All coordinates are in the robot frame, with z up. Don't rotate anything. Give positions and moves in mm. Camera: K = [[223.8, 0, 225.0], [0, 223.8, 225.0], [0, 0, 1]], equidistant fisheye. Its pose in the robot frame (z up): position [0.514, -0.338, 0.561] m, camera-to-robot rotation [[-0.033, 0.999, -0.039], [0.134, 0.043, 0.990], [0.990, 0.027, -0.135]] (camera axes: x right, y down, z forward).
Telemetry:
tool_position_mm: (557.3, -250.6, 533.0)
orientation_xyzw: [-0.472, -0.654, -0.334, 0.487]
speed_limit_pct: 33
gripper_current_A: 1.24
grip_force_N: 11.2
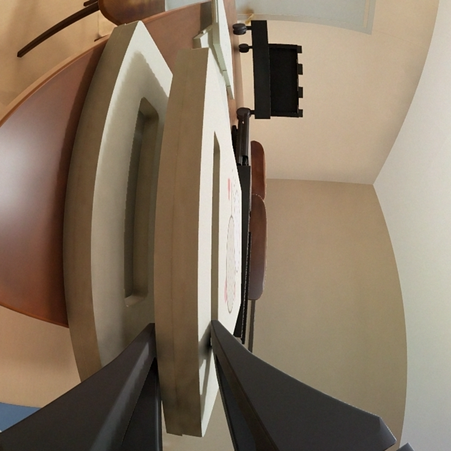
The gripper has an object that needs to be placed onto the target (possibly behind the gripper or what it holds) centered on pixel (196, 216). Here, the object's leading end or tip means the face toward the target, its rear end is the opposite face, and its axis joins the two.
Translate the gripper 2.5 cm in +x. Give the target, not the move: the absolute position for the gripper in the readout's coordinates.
(582.3, -250.6, 533.0)
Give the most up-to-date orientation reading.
[-0.472, -0.654, -0.334, 0.487]
